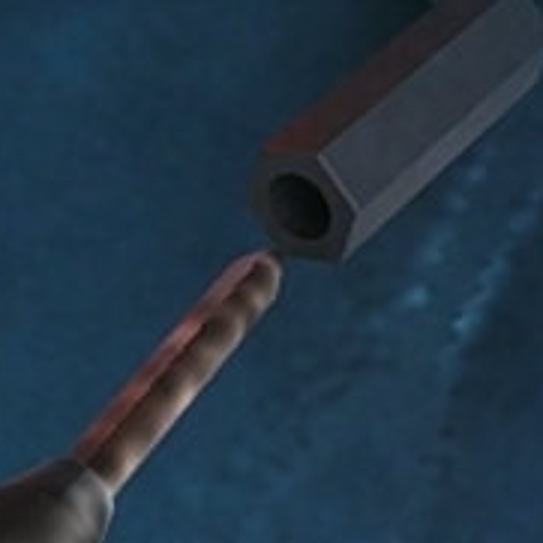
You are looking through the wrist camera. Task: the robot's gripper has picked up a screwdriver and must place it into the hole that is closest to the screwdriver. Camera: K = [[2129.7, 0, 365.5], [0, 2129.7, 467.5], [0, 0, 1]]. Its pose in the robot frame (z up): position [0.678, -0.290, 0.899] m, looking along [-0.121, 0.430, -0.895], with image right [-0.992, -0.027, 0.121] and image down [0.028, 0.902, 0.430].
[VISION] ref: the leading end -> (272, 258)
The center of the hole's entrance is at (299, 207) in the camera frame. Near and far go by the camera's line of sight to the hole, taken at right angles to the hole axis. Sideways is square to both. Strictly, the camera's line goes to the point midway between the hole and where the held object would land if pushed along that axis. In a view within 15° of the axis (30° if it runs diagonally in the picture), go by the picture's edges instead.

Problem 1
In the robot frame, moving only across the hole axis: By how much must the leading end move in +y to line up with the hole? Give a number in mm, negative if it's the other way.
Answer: 2

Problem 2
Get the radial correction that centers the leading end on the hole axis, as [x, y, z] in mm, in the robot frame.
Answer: [3.2, 1.7, -3.0]

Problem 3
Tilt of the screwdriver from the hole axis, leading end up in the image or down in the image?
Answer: up

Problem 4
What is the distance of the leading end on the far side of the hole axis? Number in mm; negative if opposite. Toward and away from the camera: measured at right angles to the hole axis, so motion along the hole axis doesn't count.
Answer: -4

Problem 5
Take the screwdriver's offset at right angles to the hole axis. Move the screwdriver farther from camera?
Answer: Yes

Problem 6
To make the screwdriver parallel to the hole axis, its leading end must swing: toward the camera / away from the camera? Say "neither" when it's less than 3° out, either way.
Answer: toward

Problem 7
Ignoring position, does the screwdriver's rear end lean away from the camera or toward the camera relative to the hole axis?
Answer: toward

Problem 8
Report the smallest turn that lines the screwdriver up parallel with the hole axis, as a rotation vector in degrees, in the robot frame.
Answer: [-2, 8, -1]
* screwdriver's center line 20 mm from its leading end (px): (164, 387)
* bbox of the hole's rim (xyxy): [267, 172, 331, 240]
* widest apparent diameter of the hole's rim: 76 px
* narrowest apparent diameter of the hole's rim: 53 px
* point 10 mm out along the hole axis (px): (236, 261)
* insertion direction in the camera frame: [0.52, -0.55, 0.66]
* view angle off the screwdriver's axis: 40.4°
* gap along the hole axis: 11 mm
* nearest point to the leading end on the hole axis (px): (232, 265)
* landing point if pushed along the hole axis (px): (338, 199)
